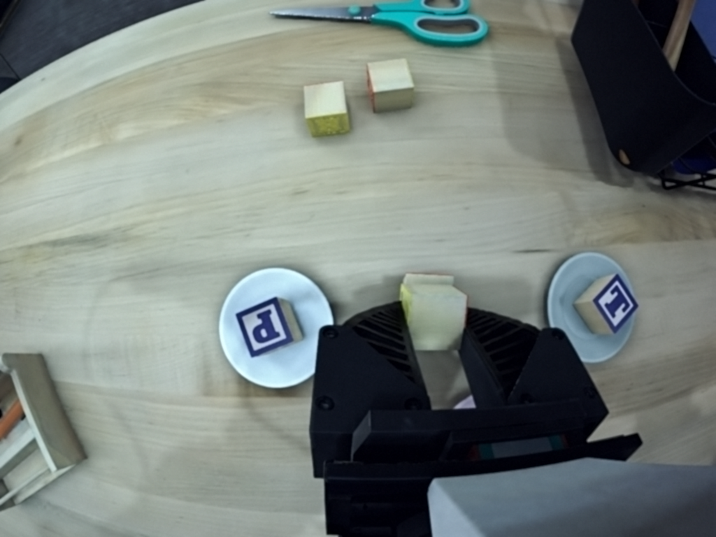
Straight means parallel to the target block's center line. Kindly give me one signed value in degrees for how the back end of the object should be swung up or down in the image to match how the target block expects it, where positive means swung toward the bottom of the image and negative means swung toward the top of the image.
-17°
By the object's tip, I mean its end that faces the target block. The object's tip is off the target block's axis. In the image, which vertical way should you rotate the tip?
Down
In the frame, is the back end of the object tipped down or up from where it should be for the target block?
down
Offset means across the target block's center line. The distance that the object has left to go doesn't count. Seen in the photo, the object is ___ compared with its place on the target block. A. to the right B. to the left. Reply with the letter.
B
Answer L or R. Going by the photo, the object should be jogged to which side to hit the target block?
R
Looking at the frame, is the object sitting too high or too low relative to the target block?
Too low
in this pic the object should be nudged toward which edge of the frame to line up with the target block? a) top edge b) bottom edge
a
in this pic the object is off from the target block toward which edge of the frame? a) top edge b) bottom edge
b
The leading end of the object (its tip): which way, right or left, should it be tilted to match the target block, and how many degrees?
Right, 5°
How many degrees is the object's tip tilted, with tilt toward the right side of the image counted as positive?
-5°
